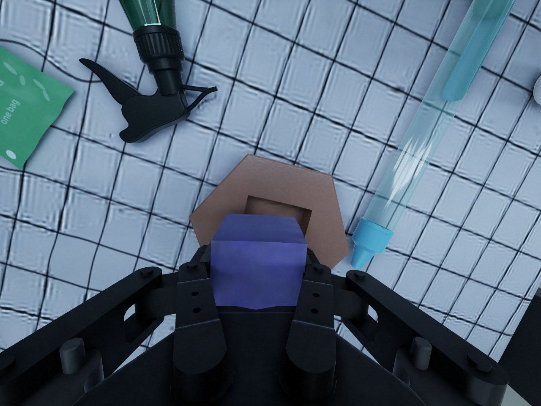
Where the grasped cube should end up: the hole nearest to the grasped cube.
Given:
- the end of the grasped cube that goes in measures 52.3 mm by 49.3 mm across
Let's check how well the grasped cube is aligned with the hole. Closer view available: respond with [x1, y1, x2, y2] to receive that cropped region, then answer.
[130, 120, 320, 310]
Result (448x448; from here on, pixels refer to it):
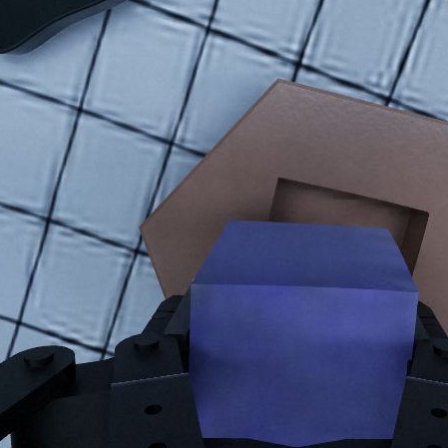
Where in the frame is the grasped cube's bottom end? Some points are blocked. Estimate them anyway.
(304,301)
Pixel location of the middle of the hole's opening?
(335,271)
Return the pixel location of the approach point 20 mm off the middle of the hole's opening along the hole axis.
(339,292)
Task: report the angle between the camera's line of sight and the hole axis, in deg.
19 degrees
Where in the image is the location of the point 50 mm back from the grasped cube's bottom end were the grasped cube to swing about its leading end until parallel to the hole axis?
(306,387)
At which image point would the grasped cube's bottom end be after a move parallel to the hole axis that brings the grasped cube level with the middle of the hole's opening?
(303,278)
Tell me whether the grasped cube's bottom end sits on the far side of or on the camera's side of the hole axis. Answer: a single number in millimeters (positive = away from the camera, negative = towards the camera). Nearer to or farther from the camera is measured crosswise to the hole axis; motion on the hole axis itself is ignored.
1.3
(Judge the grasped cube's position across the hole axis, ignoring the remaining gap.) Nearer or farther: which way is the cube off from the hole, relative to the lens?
Farther
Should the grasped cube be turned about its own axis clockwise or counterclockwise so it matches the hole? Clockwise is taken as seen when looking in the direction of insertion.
Clockwise
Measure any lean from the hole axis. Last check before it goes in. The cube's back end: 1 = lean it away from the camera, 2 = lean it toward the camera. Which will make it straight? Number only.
2
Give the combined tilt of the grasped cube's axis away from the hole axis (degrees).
2 degrees
